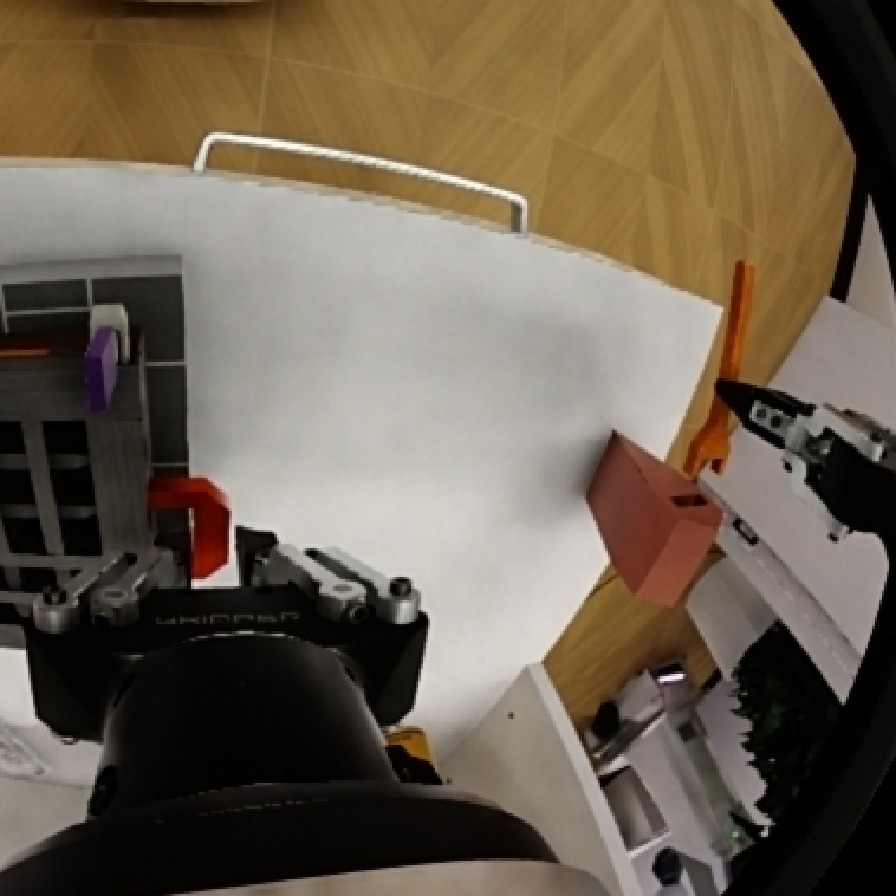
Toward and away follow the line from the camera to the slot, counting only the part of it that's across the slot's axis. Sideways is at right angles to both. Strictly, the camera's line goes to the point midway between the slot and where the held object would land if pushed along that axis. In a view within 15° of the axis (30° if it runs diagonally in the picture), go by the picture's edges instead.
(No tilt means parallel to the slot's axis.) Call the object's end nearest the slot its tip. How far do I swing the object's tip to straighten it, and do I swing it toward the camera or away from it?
3°, away from the camera
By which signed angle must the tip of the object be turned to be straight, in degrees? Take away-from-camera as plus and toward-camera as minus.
+3°
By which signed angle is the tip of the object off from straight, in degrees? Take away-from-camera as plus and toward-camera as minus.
-3°
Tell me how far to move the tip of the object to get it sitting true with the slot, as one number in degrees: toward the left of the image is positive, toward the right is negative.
9°
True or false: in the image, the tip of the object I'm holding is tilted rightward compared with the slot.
True
